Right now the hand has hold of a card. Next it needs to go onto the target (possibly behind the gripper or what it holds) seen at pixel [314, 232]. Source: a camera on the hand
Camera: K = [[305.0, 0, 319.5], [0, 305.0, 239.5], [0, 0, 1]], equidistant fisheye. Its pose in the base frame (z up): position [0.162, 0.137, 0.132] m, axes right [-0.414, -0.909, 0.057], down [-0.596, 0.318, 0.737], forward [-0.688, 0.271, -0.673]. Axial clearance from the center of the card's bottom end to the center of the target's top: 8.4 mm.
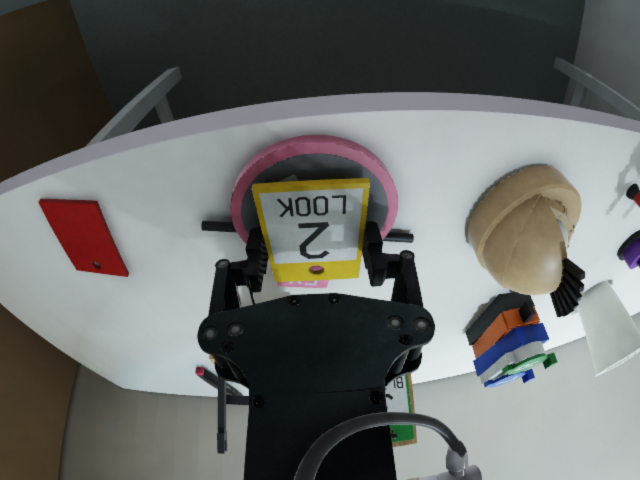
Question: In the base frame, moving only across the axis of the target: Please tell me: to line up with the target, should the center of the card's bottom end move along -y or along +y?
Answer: +y
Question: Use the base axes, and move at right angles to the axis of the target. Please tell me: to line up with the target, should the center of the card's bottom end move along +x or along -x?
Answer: -x
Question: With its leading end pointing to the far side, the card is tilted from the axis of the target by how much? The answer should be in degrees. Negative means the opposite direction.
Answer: -1
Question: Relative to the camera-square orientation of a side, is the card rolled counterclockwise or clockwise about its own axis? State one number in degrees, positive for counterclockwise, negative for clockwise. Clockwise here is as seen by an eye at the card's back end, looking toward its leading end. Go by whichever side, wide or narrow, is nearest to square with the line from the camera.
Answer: 1
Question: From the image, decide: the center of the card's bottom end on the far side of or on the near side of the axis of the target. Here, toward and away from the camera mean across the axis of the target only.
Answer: Near side
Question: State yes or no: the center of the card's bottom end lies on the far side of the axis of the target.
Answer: No
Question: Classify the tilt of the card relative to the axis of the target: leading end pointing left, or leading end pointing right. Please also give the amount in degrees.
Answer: Right, 1 degree
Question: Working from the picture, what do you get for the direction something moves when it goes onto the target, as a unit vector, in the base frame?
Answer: [0.00, 0.00, -1.00]
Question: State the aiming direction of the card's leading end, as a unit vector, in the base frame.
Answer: [0.01, -0.03, -1.00]
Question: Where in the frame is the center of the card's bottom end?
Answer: (314, 235)
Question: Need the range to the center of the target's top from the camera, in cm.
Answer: 17.7 cm
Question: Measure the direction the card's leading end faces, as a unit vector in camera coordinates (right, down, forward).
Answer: [-0.04, -0.75, 0.66]
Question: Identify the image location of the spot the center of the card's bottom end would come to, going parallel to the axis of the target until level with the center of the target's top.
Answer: (313, 225)
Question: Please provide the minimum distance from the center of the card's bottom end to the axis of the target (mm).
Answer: 6 mm
